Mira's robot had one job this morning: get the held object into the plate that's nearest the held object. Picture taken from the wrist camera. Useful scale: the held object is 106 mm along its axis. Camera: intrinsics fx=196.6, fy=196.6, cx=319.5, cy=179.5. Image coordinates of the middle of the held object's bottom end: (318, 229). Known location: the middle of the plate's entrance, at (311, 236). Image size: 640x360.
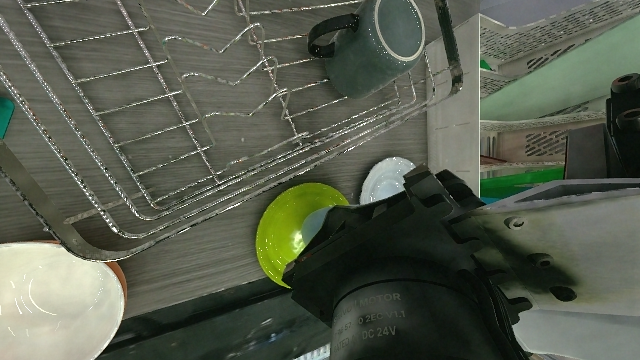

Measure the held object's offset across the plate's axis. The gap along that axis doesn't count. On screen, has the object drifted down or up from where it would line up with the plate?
Up

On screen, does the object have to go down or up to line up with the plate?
Down

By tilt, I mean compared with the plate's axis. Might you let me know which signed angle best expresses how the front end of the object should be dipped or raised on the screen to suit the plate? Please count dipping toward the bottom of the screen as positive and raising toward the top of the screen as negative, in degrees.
-7°
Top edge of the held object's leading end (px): (317, 211)
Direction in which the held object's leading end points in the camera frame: [-0.43, 0.07, 0.90]

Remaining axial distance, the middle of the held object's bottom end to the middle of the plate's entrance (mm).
Unclear at this size: roughly 3 to 33 mm. A closer look would help.
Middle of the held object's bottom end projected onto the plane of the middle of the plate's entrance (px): (316, 228)
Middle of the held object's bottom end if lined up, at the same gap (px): (313, 237)
